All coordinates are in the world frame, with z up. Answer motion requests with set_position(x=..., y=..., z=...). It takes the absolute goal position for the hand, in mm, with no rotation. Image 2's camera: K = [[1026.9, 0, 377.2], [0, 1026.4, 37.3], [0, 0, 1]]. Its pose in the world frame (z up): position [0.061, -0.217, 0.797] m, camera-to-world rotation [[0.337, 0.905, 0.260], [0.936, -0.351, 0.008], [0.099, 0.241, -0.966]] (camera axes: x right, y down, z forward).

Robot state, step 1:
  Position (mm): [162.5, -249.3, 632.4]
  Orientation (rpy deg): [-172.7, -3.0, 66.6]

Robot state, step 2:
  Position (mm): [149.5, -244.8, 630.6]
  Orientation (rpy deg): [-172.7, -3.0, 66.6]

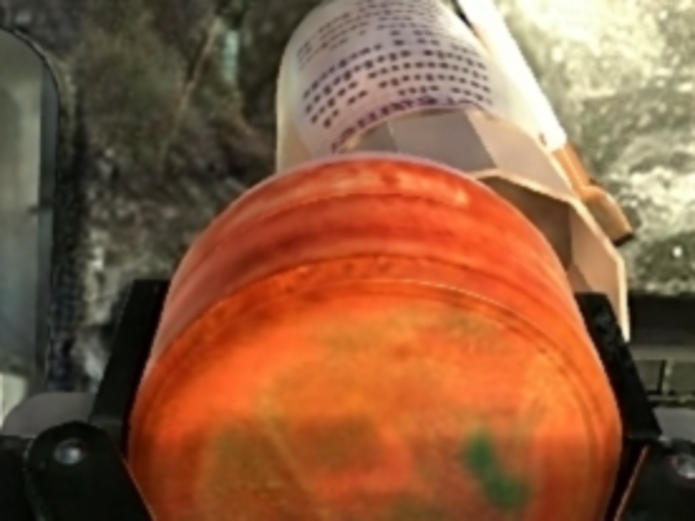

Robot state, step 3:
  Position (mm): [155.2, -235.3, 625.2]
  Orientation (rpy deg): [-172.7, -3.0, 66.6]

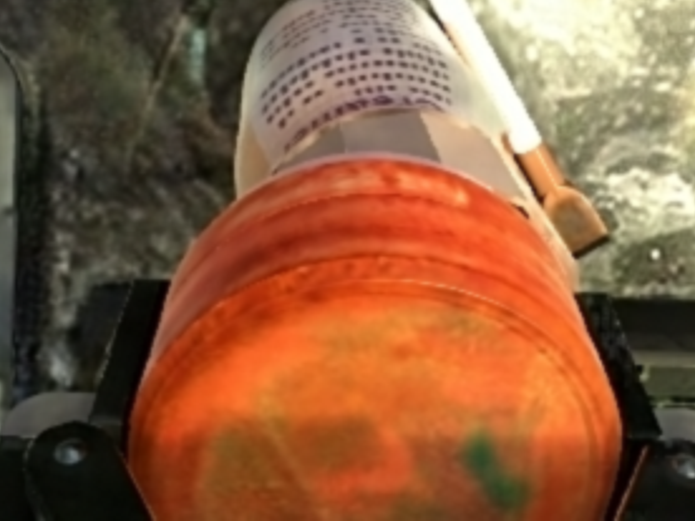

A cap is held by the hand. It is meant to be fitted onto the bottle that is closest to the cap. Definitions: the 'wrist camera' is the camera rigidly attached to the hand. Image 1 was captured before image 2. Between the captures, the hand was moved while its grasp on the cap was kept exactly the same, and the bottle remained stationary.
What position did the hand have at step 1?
[162.5, -249.3, 632.4]
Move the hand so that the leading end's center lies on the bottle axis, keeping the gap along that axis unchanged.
set_position(x=165.9, y=-228.7, z=625.2)
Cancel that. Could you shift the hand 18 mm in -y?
set_position(x=155.2, y=-253.3, z=625.2)
